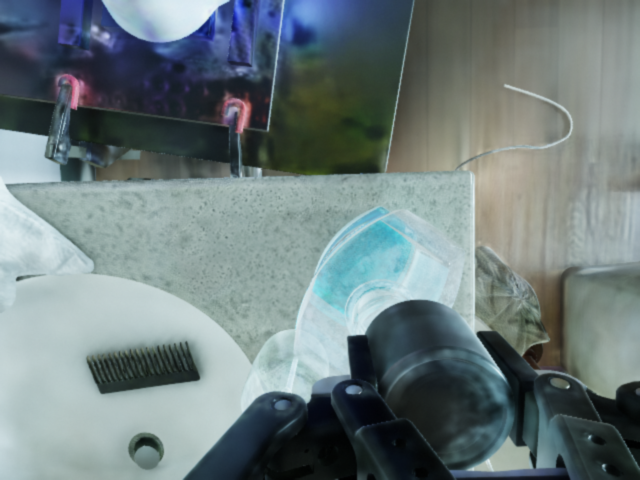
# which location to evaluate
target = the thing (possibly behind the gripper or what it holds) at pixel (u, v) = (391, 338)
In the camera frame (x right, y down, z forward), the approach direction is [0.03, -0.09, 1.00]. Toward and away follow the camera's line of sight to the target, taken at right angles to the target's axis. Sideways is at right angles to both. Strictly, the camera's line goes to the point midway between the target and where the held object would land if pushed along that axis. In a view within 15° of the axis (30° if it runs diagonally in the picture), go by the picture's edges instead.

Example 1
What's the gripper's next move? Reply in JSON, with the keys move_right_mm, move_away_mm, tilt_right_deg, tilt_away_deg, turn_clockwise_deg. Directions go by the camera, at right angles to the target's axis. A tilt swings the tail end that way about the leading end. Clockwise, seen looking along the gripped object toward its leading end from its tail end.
{"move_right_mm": -7.7, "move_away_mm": 6.1, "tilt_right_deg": 2, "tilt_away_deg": -5, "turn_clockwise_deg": 0}
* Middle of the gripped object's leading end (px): (417, 351)
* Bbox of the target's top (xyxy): [355, 303, 428, 373]
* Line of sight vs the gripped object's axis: 27°
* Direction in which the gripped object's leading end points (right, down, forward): [0.03, -0.19, 0.98]
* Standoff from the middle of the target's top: 42.6 mm
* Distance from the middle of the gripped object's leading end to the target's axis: 9.9 mm
